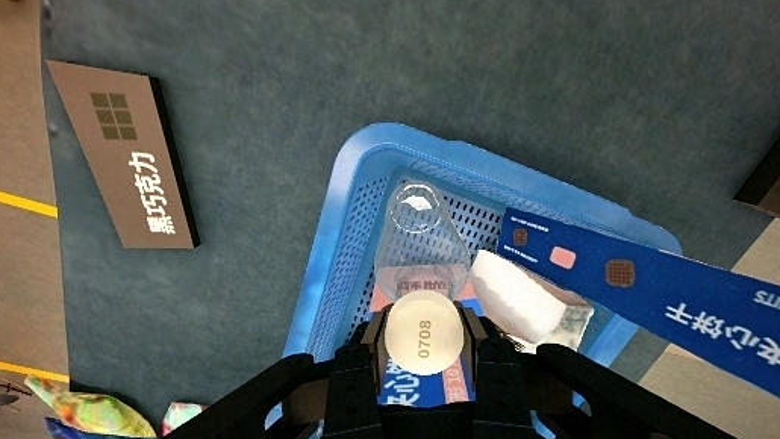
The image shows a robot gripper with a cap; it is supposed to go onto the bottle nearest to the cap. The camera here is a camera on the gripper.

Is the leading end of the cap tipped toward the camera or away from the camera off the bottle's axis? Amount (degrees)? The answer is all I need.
away, 13°
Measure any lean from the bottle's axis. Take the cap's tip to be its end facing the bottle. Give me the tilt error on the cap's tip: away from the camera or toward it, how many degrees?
Away from the camera, 13°
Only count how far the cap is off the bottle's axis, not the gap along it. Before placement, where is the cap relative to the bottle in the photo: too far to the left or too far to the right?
It's too far to the left.
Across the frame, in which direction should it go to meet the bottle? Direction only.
right
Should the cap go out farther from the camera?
No
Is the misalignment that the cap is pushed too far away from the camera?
Yes
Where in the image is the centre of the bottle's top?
(425, 299)
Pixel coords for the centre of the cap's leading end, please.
(423, 323)
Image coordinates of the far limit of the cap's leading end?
(426, 356)
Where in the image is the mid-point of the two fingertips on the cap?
(424, 332)
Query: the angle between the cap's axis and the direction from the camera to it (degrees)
25°
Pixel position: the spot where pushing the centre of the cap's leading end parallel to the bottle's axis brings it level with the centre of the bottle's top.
(423, 315)
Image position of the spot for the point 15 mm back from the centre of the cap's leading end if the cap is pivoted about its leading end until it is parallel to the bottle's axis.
(425, 344)
